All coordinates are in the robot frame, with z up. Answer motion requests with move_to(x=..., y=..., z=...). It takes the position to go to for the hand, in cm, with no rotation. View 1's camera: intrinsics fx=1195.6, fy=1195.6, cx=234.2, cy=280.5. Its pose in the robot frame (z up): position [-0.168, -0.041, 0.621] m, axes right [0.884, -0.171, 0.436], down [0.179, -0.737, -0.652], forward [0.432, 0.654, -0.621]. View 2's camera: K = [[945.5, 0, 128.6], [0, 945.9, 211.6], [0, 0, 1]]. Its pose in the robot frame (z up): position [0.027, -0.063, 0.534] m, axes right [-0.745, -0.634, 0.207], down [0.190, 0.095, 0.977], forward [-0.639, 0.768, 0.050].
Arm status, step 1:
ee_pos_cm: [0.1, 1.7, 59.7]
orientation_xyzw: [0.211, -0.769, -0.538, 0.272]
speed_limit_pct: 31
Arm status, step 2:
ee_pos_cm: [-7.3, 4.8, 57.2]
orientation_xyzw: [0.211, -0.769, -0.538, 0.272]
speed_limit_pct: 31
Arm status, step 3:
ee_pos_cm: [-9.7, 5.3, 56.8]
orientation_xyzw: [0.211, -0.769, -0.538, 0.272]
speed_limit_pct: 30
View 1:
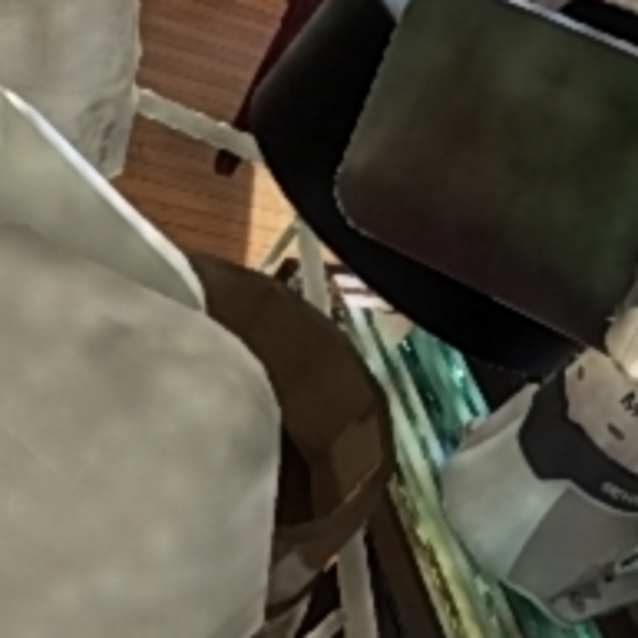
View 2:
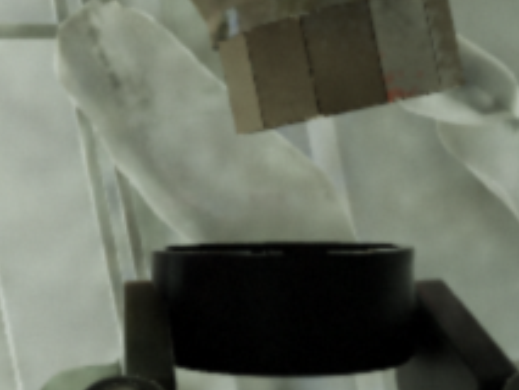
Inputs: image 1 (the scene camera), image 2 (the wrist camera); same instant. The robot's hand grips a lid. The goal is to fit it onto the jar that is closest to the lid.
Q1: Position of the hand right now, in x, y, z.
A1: [-9.7, 5.3, 56.8]

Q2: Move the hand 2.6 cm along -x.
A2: move_to(x=-12.3, y=5.3, z=56.8)
